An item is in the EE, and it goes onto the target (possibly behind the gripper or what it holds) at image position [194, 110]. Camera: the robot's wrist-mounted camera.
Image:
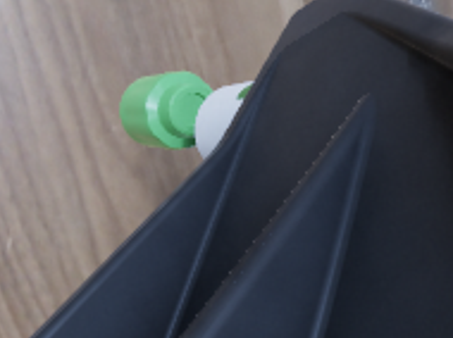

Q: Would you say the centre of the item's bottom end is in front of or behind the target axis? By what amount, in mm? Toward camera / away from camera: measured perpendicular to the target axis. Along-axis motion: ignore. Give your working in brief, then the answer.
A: Leading end at (235, 130), target at (194, 110)
Gap along the axis ≈ 11.3 mm
Pushed straight on, it lands at (211, 129)
Its miss has a component of 17.7 px away from the viewer
Scale that way ≈ 4.53 px/mm
Offset = 17.7 / 4.53 = 3.9 mm
Final answer: 3.9 mm behind
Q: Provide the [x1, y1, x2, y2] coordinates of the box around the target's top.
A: [169, 83, 218, 136]
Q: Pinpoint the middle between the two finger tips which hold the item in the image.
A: (367, 35)
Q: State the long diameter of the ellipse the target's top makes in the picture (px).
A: 53
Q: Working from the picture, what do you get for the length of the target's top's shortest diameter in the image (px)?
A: 48
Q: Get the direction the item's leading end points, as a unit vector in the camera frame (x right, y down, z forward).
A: [-0.51, 0.07, 0.85]
